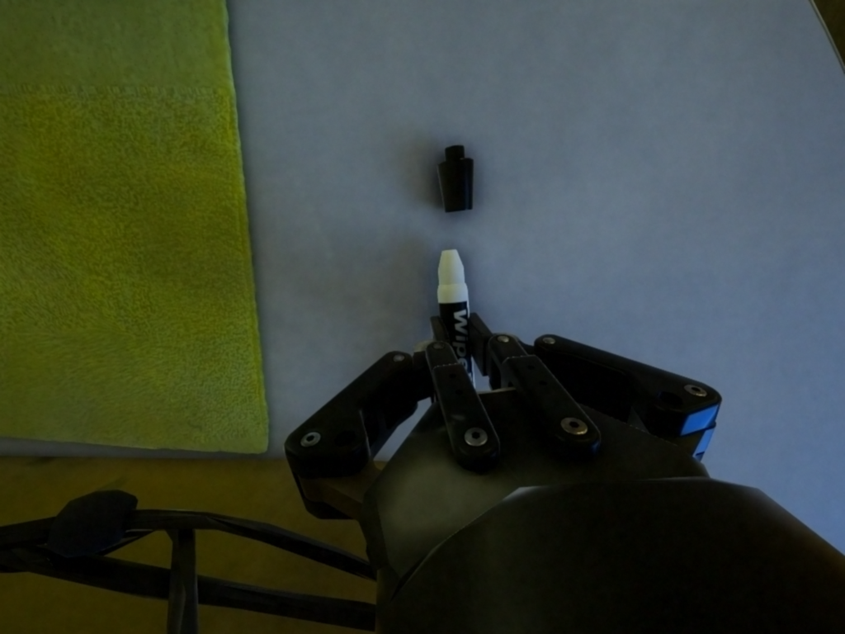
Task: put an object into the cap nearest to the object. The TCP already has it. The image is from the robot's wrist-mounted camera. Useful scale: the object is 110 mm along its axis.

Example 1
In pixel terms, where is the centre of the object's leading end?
(449, 250)
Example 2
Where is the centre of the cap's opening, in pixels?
(458, 210)
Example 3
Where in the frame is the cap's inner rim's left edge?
(445, 212)
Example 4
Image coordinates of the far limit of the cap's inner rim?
(458, 210)
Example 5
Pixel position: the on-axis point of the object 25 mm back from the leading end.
(452, 295)
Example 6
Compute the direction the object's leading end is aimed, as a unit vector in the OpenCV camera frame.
[-0.09, -0.99, -0.14]
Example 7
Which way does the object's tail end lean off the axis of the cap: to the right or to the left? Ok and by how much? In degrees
0 degrees
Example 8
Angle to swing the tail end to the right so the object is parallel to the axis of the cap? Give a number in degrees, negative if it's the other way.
0
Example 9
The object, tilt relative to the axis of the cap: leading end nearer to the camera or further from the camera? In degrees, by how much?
12 degrees further
